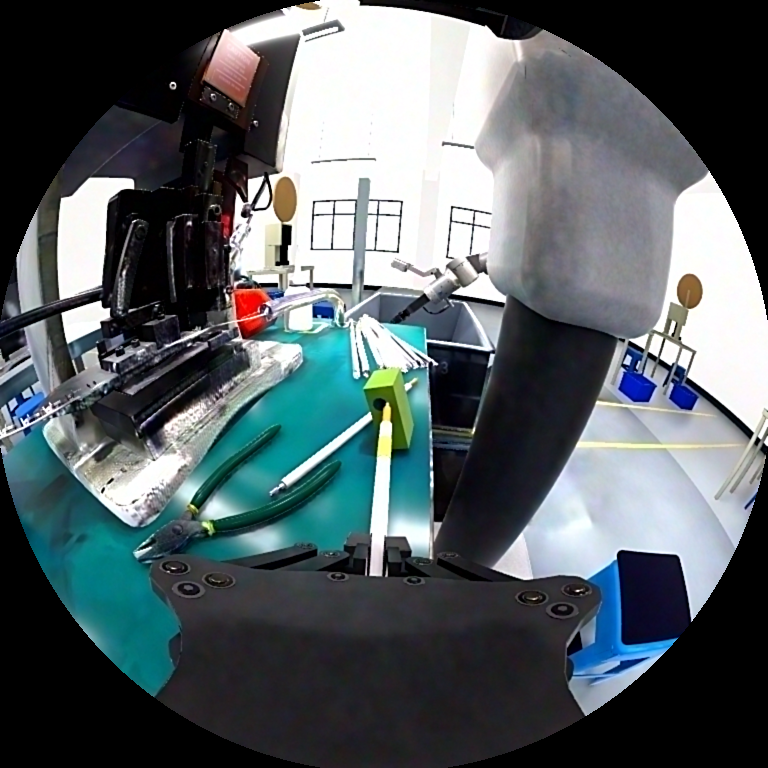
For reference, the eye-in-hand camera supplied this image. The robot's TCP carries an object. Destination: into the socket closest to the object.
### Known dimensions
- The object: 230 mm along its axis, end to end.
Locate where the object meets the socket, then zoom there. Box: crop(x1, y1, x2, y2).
crop(330, 360, 430, 460)
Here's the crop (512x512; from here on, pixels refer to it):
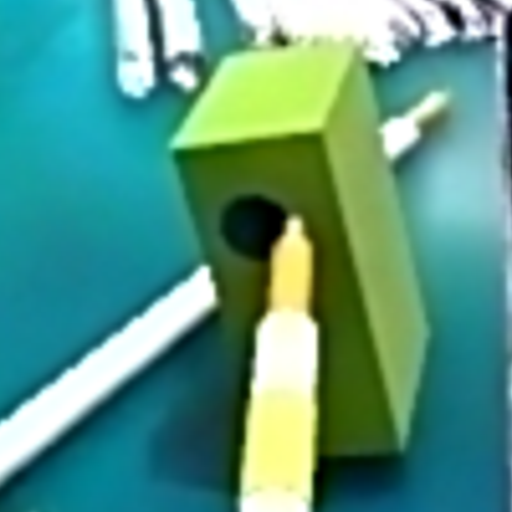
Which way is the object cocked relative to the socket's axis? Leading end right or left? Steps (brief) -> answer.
Leading end at (294, 224)
30 mm back along its center line: (285, 356)
If it were straight, that would be at (245, 344)
The difference has a component of 41.4 px right
At about 8.03 px/mm, that's 41.4 / 8.03 = 5.2 mm
Its rear end leans asin(5.2 / 30) = 10° that way, so its leading end points left
=> Left
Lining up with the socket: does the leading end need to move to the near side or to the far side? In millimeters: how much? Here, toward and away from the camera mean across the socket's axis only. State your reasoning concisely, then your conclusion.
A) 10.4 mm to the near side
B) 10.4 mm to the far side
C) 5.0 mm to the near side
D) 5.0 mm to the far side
Leading end at (294, 224), socket at (256, 228)
Gap along the axis ≈ 2.7 mm
Pushed straight in, it lands at (298, 214)
Its miss has a component of 29.0 px to the near side
Scale that way ≈ 5.79 px/mm
Offset = 29.0 / 5.79 = 5.0 mm
=> D
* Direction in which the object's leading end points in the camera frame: [0.05, -0.49, 0.87]
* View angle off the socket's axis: 33 deg
